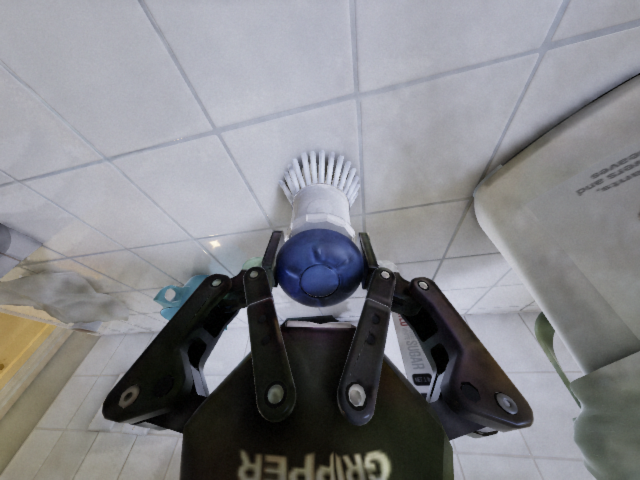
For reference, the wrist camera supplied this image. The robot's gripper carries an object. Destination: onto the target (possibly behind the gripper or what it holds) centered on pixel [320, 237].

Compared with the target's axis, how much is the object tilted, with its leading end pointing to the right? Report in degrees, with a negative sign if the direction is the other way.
0
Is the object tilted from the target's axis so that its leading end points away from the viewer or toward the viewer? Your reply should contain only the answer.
Away
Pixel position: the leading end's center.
(319, 269)
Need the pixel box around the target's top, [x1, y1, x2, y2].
[286, 212, 353, 257]
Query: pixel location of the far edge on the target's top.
(319, 257)
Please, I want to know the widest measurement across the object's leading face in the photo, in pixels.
88 px
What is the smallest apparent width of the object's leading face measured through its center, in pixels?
75 px
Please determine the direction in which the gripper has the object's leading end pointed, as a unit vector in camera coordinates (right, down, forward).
[0.00, -0.41, 0.91]
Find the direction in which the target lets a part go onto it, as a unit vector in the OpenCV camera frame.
[0.01, -0.75, 0.66]
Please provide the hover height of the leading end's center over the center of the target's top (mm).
28.0 mm
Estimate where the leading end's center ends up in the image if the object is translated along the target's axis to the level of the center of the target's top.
(320, 238)
